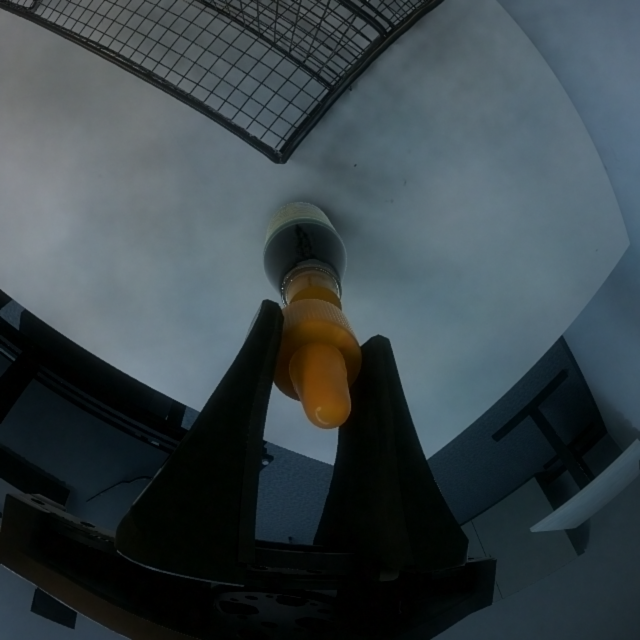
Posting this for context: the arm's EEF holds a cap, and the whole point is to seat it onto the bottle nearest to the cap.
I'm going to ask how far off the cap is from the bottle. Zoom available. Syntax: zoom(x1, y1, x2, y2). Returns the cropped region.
zoom(170, 190, 470, 490)
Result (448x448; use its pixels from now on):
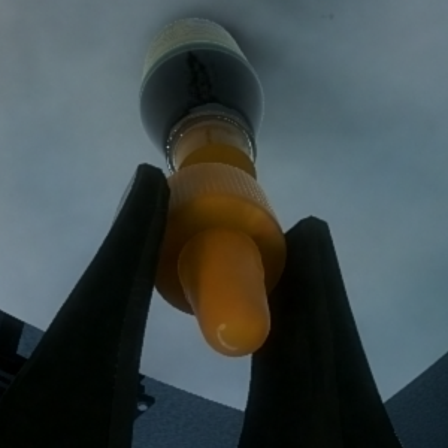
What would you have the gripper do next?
Swing the cap's tail end 3 deg left and 8 deg to the far side, pivoting on its leading end. Shift the cap 4 mm right and 7 mm to the far side. Then push it straight on.
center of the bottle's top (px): (216, 180)
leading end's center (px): (207, 222)
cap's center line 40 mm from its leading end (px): (234, 320)
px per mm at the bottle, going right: 3.2
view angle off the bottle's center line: 29 deg
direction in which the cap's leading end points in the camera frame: [-0.14, -0.36, 0.92]
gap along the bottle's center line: 33 mm
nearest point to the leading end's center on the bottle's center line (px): (229, 242)
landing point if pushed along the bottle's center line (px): (199, 163)
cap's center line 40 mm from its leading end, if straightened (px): (226, 346)
